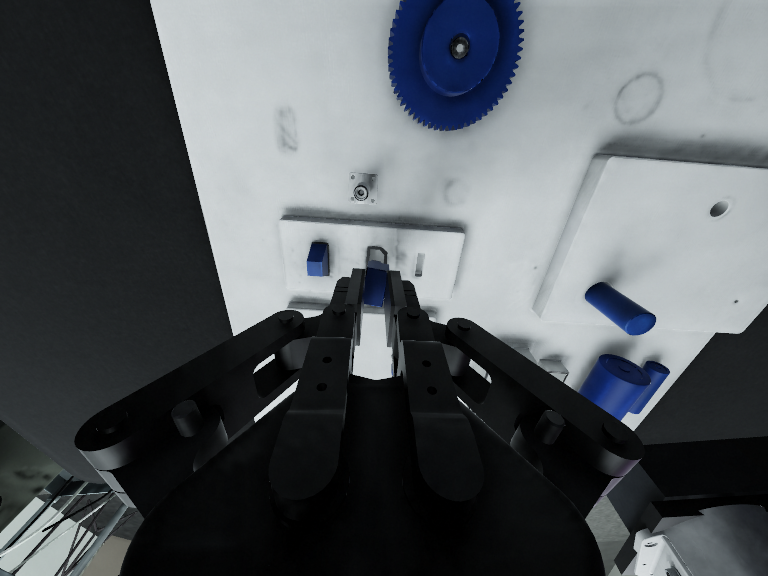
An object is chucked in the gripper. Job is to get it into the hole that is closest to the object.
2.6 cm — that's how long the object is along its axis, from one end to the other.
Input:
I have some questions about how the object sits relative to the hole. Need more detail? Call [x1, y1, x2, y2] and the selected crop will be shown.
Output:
[330, 210, 430, 310]
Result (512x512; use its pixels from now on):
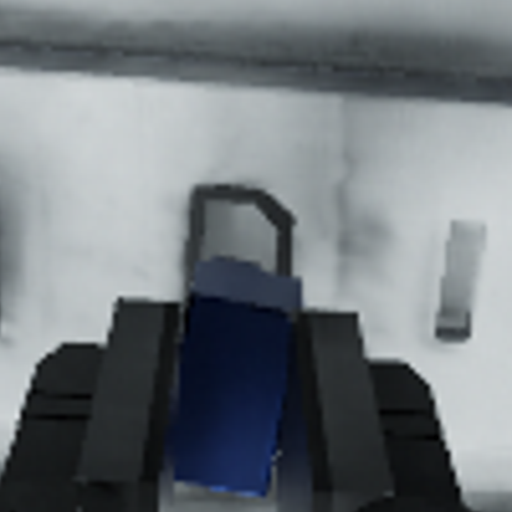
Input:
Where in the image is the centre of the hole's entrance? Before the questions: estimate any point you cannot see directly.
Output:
(238, 270)
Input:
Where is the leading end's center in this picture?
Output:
(235, 329)
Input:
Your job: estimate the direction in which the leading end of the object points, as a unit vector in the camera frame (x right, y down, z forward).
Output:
[0.00, -0.33, 0.94]
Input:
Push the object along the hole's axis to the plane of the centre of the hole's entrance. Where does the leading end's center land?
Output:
(238, 286)
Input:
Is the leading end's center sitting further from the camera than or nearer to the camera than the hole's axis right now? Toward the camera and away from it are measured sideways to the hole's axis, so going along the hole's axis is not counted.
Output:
Further
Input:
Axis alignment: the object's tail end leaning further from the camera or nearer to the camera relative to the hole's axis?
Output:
Nearer
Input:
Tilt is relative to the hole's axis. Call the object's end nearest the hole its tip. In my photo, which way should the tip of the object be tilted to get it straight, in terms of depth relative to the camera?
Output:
Toward the camera
